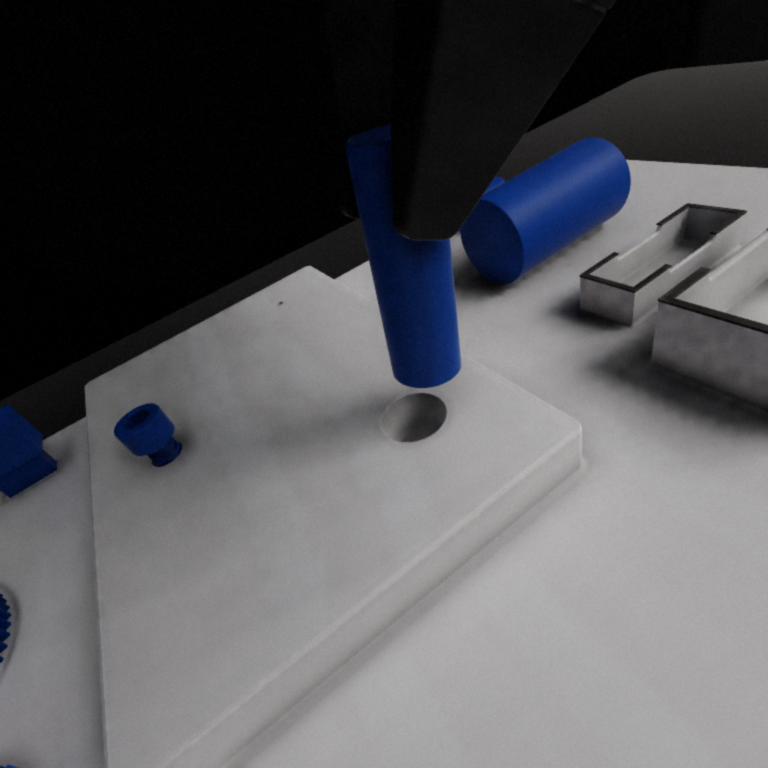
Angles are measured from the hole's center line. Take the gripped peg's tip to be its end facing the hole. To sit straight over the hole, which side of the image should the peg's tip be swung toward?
Right
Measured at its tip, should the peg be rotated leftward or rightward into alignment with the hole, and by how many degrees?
Rightward, 6°
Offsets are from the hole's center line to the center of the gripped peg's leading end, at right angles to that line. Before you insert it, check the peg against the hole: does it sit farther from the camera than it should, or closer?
Farther
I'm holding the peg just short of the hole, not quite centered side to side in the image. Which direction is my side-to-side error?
Rightward.
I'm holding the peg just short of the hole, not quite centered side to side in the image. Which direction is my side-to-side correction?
Leftward.
